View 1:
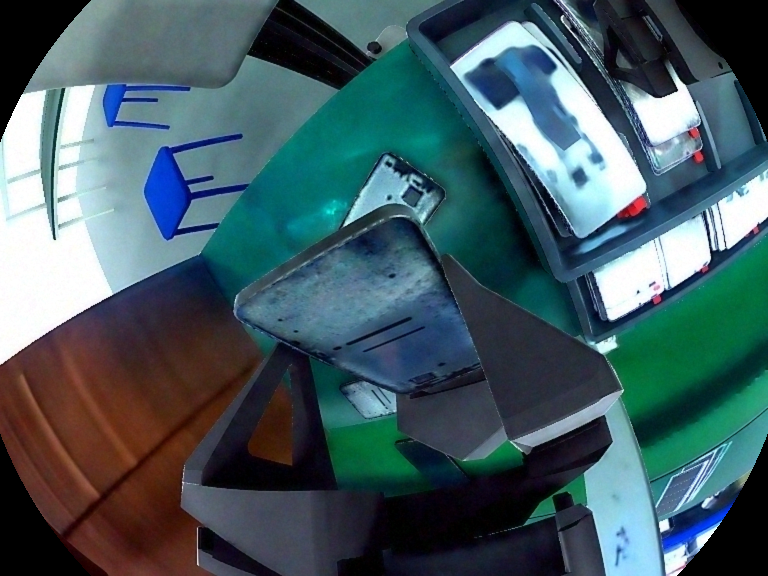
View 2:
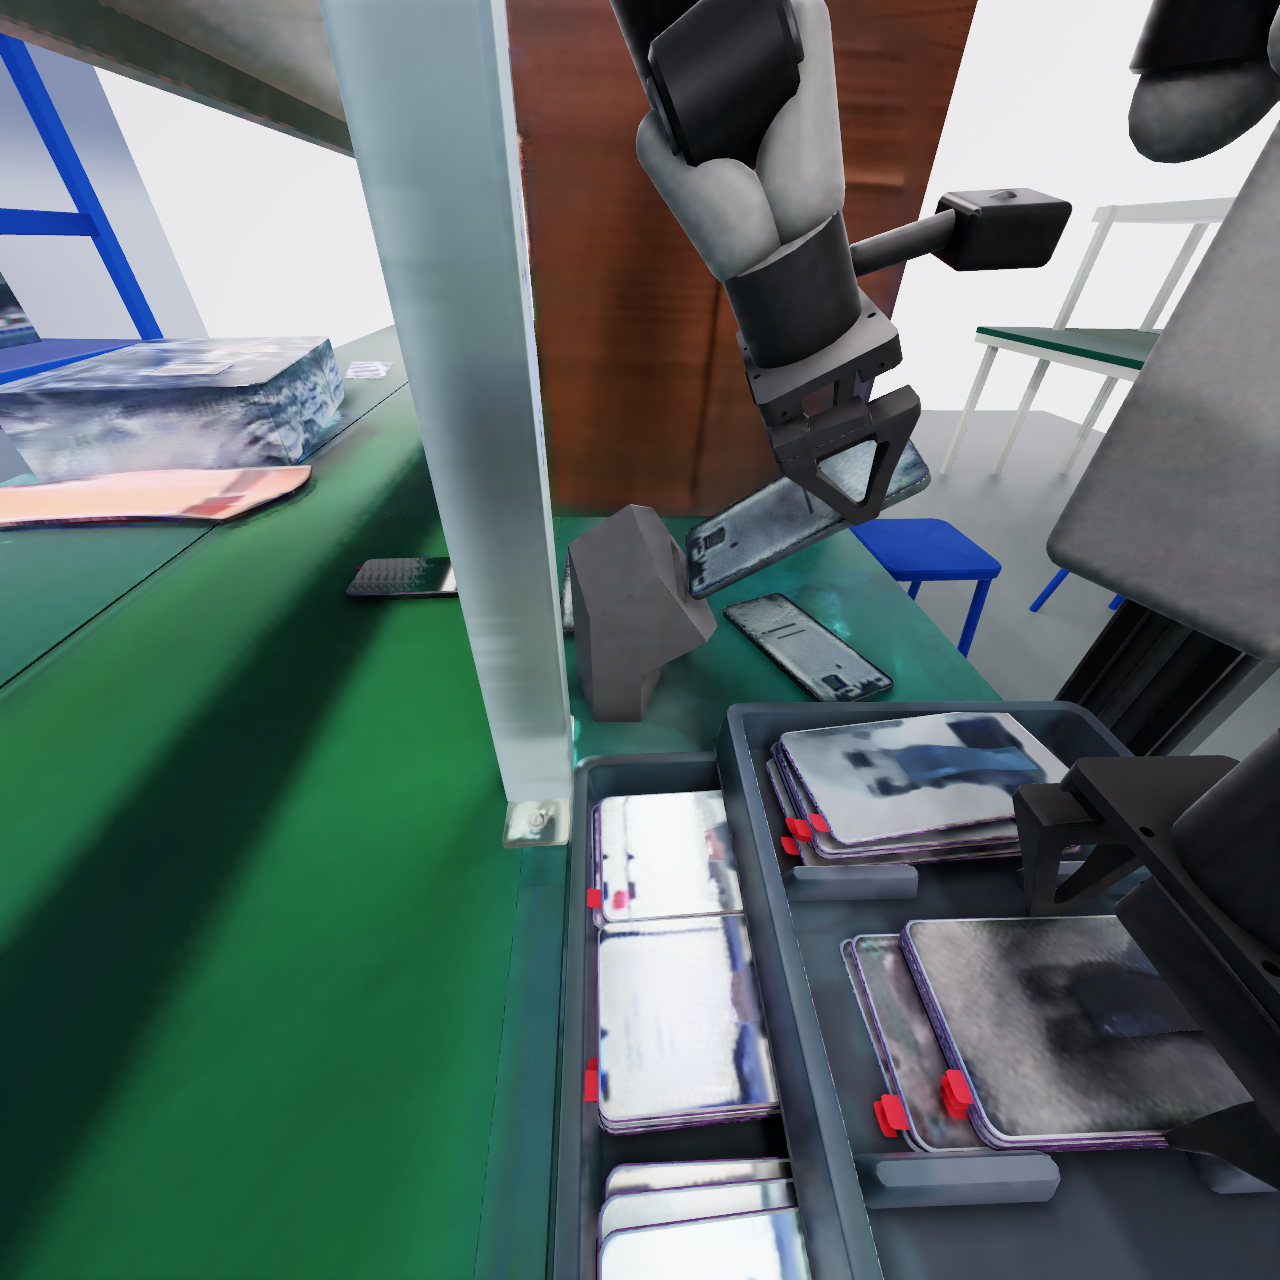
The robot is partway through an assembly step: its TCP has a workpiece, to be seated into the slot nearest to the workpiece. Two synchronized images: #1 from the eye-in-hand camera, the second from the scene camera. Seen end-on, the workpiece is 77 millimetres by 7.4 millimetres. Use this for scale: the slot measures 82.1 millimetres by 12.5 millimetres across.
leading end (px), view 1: (446, 377)
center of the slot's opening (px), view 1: (452, 381)
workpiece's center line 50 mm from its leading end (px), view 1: (424, 360)
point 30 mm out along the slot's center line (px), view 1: (435, 372)
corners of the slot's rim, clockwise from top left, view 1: (408, 385), (500, 359), (503, 374), (409, 399)
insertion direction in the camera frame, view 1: [0.60, 0.47, 0.65]
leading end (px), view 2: (688, 565)
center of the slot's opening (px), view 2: (678, 570)
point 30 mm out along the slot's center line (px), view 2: (712, 550)
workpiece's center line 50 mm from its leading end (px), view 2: (747, 534)
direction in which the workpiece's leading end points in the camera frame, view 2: [-0.79, 0.38, 0.48]
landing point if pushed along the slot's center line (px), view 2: (679, 571)
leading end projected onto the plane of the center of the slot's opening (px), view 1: (450, 379)
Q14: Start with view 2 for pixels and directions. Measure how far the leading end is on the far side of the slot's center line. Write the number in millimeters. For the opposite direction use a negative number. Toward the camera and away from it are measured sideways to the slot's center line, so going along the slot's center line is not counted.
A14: 2.3
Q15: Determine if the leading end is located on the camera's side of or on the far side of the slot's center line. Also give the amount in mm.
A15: far side, 2.3 mm
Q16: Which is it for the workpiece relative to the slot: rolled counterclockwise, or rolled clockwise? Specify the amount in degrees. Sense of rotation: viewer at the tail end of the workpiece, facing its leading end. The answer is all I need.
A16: counterclockwise, 8 degrees
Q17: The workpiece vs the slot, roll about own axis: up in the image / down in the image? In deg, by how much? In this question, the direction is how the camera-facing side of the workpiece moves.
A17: down, 8 degrees
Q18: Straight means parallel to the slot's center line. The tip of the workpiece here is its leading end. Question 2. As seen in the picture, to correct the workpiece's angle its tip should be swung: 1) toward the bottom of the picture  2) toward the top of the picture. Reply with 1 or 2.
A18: 1
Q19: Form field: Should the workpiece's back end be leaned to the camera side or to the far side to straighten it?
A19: The back end should be leaned 9° to the far side.
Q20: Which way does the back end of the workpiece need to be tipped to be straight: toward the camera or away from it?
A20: The back end needs to be tipped away from the camera.
